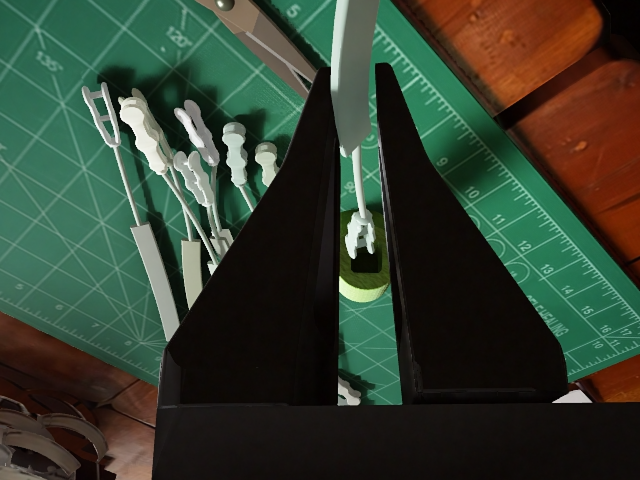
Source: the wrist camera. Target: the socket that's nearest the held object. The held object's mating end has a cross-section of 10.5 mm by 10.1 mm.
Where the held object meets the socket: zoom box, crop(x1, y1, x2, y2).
crop(310, 210, 410, 310)
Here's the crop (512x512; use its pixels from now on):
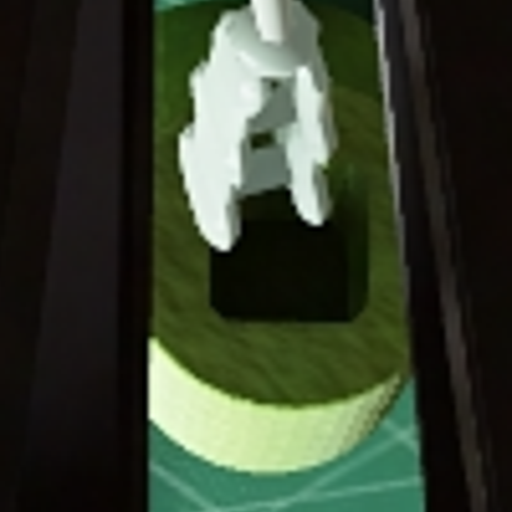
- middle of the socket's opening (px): [290, 240]
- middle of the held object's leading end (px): [251, 192]
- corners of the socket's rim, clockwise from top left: [211, 158], [370, 162], [369, 323], [208, 319]
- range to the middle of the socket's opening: 24.3 cm
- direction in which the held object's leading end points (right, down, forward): [-0.03, 0.37, 0.93]
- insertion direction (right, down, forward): [0.02, 0.24, 0.97]
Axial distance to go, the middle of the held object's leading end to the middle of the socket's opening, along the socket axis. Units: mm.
Unclear when looking along the axis: roughly 4 to 29 mm. A look from the side would help.
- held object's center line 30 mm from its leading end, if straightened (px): [271, 93]
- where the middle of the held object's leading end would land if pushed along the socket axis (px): [245, 220]
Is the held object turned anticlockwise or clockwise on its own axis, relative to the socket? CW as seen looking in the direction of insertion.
anticlockwise
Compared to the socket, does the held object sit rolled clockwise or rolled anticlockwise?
anticlockwise
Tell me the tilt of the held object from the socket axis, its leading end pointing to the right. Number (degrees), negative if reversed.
-3
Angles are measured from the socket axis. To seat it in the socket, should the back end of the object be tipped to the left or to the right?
left
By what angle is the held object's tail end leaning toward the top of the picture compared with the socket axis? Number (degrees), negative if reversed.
8
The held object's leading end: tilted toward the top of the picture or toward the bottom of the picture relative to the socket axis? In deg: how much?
down, 8°
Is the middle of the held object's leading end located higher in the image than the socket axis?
yes
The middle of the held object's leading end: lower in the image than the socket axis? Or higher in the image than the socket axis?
higher
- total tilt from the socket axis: 8°
